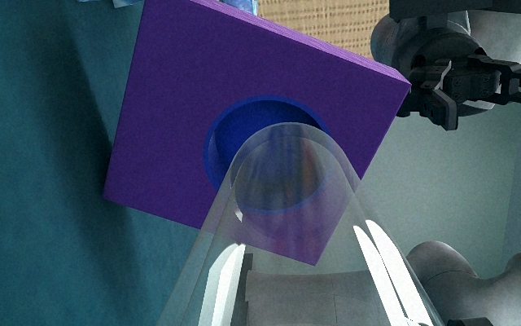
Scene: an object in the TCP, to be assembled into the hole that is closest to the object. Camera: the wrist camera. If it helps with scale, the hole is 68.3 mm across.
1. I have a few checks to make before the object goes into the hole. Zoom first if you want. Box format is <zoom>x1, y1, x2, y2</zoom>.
<zoom>140, 6, 460, 326</zoom>
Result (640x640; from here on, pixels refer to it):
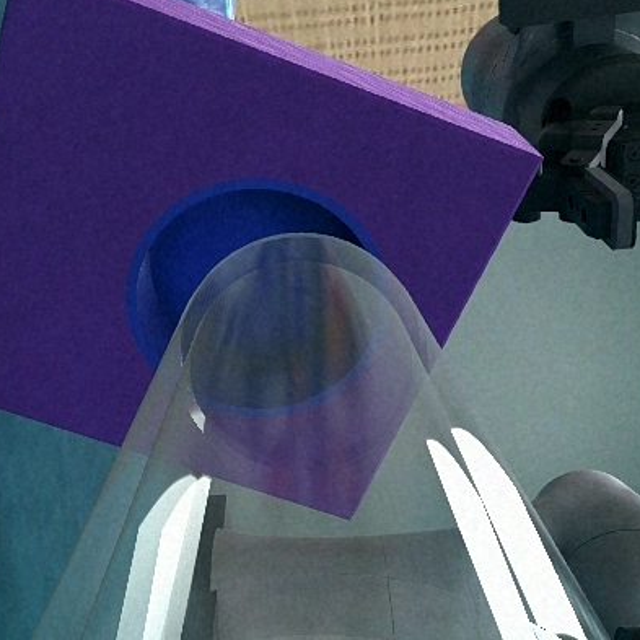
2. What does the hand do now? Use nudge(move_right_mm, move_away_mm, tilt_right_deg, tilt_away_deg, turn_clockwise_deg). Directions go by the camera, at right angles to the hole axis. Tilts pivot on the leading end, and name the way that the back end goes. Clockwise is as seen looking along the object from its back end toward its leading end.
nudge(-12.1, -9.5, 1, 11, 0)
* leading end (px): (299, 350)
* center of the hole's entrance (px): (256, 305)
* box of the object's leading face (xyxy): [181, 232, 419, 459]
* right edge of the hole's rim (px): (378, 306)
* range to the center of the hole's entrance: 23.6 cm
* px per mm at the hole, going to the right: 3.5
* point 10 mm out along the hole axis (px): (255, 321)
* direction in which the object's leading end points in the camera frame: [0.05, -0.26, 0.96]
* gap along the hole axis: 9 mm
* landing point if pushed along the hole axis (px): (298, 335)
